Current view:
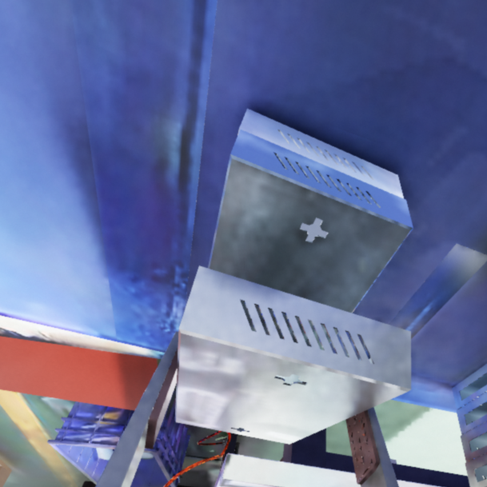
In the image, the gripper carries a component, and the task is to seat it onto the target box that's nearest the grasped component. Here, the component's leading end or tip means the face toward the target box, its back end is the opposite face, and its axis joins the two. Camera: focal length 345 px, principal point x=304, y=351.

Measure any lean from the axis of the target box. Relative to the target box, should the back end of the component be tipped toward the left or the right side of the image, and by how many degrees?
Toward the right side, 3 degrees
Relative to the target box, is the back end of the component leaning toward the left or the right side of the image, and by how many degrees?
Toward the left side, 3 degrees
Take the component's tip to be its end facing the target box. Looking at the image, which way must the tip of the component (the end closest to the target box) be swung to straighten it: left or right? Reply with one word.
left
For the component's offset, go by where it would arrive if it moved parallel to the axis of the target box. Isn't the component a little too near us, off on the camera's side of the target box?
No
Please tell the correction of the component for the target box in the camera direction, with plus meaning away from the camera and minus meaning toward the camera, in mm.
-15.1 mm
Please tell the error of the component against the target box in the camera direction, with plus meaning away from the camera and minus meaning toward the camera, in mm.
+15.1 mm
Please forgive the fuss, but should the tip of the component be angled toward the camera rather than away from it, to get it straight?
No
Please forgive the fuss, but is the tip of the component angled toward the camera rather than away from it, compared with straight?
Yes
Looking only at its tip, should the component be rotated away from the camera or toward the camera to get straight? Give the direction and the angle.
Away from the camera, 13°
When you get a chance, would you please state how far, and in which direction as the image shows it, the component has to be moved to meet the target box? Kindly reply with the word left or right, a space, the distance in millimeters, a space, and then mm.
right 1.5 mm
